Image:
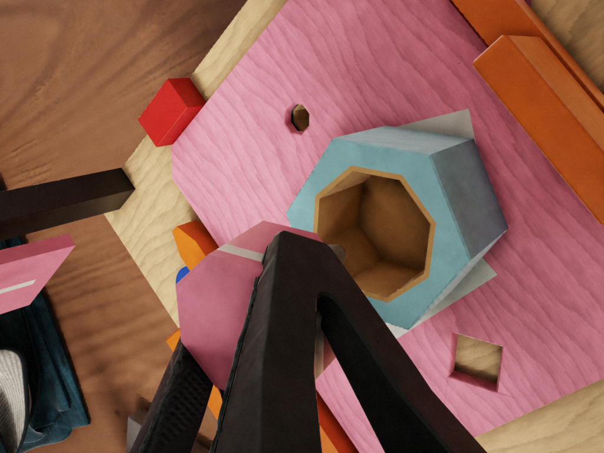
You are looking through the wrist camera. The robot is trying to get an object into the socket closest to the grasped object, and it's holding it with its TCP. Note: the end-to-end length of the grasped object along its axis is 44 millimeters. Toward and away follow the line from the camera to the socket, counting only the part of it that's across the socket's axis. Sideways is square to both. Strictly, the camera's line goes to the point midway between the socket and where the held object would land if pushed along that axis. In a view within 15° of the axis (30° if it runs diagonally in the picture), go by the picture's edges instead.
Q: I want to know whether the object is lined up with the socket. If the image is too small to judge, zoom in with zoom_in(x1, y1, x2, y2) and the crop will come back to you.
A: zoom_in(150, 90, 500, 440)
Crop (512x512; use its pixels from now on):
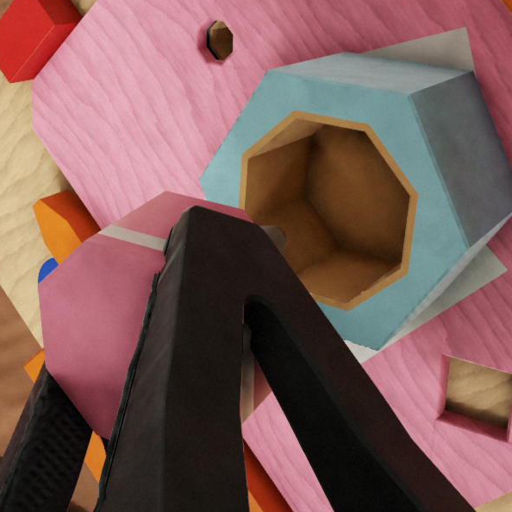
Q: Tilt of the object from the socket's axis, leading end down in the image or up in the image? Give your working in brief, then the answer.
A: Leading end at [276, 236]
30 mm back along its center line: [181, 315]
If it were straight, that would be at [174, 290]
The difference has a component of 24.6 px down in the image
At about 6.85 px/mm, that's 24.6 / 6.85 = 3.6 mm
Its back end leans asin(3.6 / 30) = 7° that way, so its leading end points up in the image
So: Up
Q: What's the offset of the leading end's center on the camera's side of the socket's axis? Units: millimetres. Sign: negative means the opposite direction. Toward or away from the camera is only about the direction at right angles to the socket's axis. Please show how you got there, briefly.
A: Leading end at [276, 236], socket at [321, 211]
Gap along the axis ≈ 14.7 mm
Pushed straight in, it lands at [315, 215]
Its miss has a component of 7.0 px away from the camera
Scale that way ≈ 4.64 px/mm
Offset = 7.0 / 4.64 = 1.5 mm
So: -1.5
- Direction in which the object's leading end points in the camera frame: [0.51, -0.35, 0.78]
